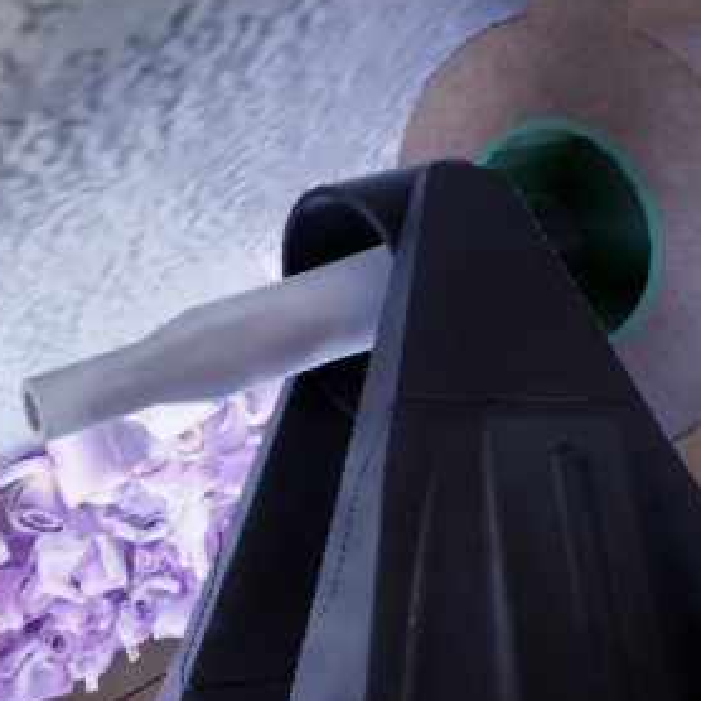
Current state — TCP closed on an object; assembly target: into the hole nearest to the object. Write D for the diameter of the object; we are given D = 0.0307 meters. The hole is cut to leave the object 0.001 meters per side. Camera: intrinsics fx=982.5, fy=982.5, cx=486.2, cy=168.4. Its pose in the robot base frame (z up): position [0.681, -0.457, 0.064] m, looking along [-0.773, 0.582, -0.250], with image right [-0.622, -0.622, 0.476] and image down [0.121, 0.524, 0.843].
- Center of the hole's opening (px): [553, 238]
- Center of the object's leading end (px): [547, 239]
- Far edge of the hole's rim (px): [473, 262]
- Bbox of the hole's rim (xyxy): [469, 128, 649, 346]
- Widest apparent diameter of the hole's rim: 221 px
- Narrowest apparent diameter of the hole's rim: 176 px
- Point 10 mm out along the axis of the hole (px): [512, 250]
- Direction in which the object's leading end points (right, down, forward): [0.74, -0.19, 0.64]
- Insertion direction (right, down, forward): [0.62, -0.12, 0.77]
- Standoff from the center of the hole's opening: 2 mm
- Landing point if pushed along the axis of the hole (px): [553, 237]
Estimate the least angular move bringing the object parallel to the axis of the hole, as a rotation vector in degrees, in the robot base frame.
[0, -2, -11]
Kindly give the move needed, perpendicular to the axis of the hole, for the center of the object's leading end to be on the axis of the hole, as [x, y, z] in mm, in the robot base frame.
[0.0, 0.1, 0.0]
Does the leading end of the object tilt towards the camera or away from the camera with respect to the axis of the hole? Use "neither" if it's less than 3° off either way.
Towards
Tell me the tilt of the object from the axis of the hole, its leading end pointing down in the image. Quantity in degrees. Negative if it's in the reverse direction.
-1
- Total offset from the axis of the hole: 0 mm
